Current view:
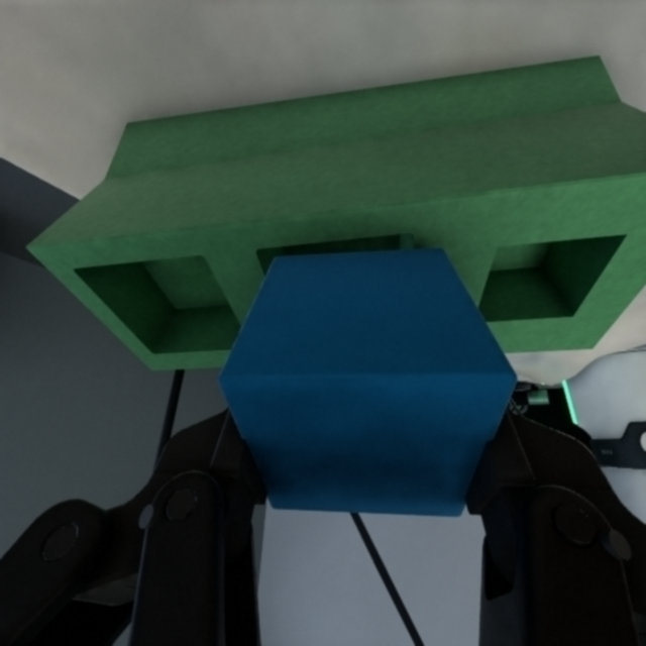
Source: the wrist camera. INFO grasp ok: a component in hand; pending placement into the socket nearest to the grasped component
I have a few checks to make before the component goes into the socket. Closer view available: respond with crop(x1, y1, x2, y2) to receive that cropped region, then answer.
crop(140, 120, 540, 520)
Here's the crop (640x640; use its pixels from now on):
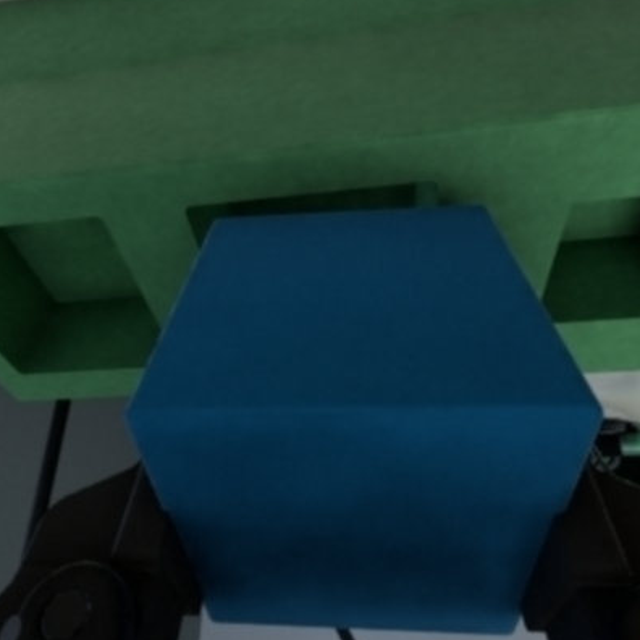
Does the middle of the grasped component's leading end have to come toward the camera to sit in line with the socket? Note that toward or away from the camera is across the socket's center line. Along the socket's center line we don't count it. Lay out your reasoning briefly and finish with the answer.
Leading end at (348, 321), socket at (320, 289)
Gap along the axis ≈ 12.5 mm
Pushed straight in, it lands at (347, 280)
Its miss has a component of 7.9 px toward the camera
Scale that way ≈ 3.17 px/mm
Offset = 7.9 / 3.17 = 2.5 mm
So: No
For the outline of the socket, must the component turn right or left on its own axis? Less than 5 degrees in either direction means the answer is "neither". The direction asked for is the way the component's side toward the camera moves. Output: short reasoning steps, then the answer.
Across its leading end, its midline runs from (234, 324) to (469, 318)
Matched to the socket, that would run from (235, 329) to (469, 313)
So it's rolled about 3° right
So: neither
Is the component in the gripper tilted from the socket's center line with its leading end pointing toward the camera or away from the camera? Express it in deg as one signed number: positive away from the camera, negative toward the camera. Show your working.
Leading end at (348, 321)
30 mm back along its center line: (351, 432)
If it were straight, that would be at (353, 454)
The difference has a component of 17.7 px toward the camera
At about 2.94 px/mm, that's 17.7 / 2.94 = 6.0 mm
Its back end leans asin(6.0 / 30) = 12° that way, so its leading end points away from the camera
So: 12
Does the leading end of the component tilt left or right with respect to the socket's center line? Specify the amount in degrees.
Right, 1 degree
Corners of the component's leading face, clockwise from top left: (212, 215), (487, 201), (455, 405), (250, 406)
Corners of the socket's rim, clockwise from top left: (182, 207), (439, 179), (426, 351), (241, 362)
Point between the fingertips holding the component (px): (350, 363)
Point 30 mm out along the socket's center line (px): (319, 399)
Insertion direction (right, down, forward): [0.05, -0.75, 0.66]
